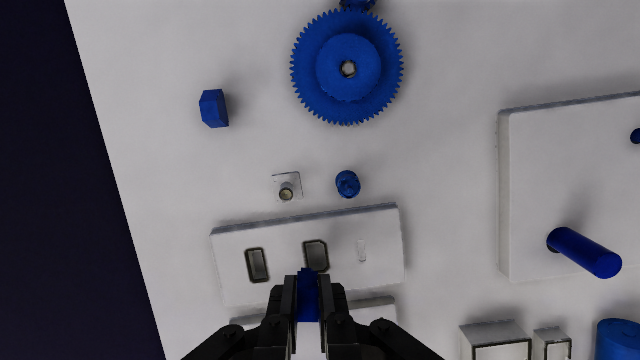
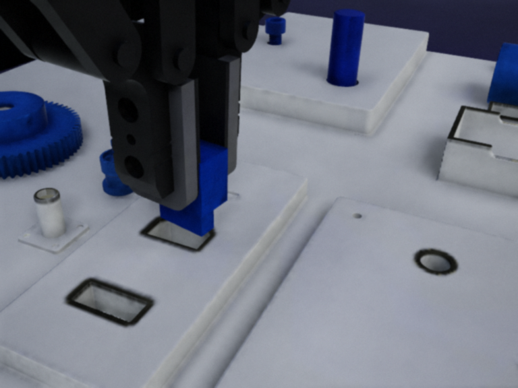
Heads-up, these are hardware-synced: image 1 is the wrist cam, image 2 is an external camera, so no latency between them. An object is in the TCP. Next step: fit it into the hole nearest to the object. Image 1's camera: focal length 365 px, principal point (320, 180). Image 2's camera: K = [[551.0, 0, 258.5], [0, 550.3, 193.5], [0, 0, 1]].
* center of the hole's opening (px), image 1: (316, 257)
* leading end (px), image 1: (307, 280)
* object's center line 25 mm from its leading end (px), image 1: (307, 304)
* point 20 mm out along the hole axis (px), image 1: (317, 273)
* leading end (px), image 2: (189, 221)
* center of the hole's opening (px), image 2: (179, 231)
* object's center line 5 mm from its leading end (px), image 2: (188, 207)
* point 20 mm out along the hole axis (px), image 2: (176, 179)
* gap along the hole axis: 11.3 mm
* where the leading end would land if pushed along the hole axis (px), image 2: (190, 250)
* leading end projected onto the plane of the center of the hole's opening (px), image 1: (306, 270)

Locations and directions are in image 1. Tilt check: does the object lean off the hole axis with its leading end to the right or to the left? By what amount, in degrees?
left, 1°

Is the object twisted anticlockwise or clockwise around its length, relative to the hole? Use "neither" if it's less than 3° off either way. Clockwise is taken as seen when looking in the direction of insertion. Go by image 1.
clockwise

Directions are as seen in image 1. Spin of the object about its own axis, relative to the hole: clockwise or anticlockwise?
clockwise

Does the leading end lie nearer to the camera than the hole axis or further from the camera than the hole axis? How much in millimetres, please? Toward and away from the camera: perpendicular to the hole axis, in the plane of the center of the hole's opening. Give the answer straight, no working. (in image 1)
further, 9.1 mm

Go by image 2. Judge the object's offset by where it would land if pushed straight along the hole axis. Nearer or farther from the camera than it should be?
nearer

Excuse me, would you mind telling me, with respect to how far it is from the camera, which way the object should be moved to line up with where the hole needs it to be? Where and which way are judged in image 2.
Farther from the camera
